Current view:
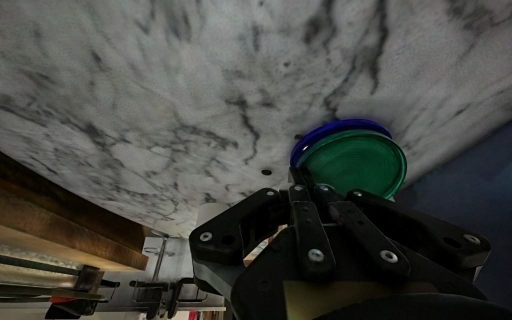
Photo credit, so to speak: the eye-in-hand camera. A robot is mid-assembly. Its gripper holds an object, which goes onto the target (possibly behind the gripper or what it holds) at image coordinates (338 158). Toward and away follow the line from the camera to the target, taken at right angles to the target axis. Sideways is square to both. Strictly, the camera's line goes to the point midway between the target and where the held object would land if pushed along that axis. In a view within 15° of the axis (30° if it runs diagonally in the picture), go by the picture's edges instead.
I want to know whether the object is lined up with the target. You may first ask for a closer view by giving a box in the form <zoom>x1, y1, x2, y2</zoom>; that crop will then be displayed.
<zoom>270, 90, 460, 280</zoom>
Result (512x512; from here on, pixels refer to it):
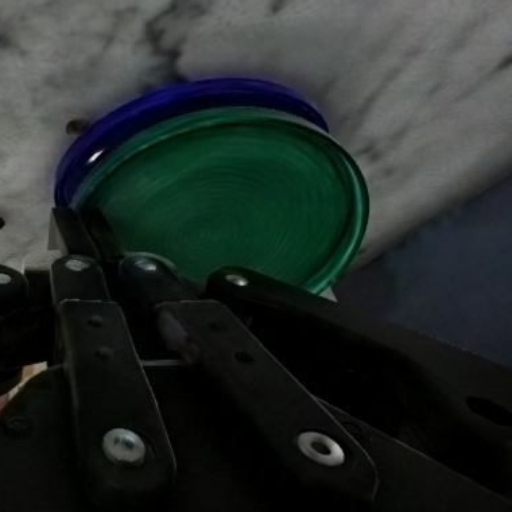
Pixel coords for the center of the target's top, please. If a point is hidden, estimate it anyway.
(183, 185)
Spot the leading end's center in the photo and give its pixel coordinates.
(200, 231)
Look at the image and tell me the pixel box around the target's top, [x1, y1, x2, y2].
[54, 90, 331, 250]
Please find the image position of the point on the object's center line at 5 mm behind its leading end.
(204, 241)
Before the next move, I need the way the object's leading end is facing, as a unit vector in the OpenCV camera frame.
[0.10, -0.57, 0.82]
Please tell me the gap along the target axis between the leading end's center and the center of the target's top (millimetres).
19.1 mm
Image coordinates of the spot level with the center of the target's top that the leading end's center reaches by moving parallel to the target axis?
(185, 183)
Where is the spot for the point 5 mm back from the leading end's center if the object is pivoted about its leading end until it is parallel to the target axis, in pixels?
(205, 244)
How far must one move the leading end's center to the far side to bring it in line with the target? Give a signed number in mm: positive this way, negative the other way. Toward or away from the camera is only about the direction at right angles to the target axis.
1.2
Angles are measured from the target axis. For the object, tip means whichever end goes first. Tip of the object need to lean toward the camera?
Yes
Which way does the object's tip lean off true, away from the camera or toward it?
Away
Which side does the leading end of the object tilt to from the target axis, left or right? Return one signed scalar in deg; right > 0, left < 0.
-3.2
